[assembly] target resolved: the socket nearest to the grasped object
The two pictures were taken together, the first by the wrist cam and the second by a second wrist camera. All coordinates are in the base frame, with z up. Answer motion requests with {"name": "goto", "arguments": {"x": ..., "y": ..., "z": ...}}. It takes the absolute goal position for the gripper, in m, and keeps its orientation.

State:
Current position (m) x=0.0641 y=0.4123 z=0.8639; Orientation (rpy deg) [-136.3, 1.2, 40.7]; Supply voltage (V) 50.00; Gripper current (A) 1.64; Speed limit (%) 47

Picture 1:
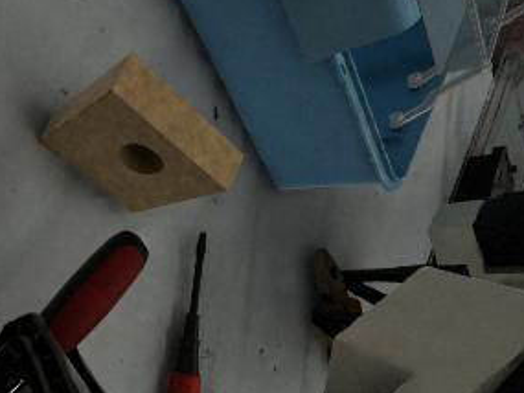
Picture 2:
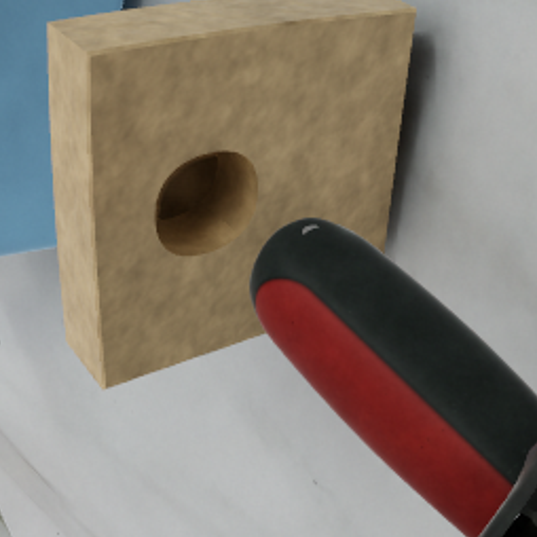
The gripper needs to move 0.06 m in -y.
{"name": "goto", "arguments": {"x": 0.0641, "y": 0.3523, "z": 0.8639}}
